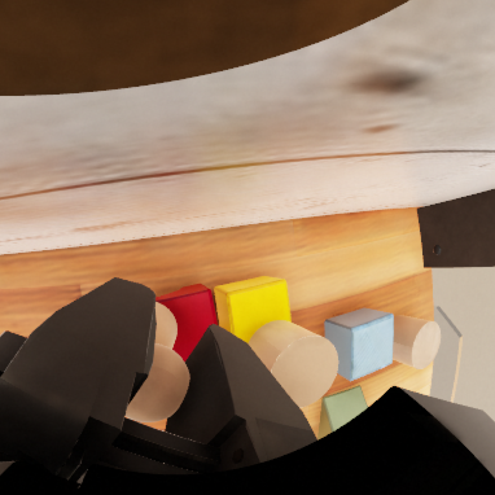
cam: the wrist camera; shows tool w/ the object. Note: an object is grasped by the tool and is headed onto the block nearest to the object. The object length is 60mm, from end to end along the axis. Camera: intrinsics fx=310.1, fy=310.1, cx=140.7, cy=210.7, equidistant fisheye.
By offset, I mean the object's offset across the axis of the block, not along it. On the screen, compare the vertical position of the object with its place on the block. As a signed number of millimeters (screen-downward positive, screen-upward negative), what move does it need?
+4.8 mm
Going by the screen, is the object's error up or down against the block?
The error is up on the screen.
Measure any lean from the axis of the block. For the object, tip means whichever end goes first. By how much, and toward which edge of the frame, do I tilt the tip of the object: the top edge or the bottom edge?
2° toward the bottom edge
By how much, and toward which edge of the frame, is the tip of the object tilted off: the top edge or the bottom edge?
2° toward the top edge
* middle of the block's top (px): [147, 337]
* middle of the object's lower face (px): [146, 329]
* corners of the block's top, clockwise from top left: [70, 315], [211, 288], [223, 354], [85, 380]
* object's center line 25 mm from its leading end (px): [147, 349]
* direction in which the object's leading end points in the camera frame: [0.01, 0.12, 0.99]
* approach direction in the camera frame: [0.04, 0.14, 0.99]
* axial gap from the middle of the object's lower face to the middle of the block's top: 5.4 mm
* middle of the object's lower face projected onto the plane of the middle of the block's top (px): [146, 326]
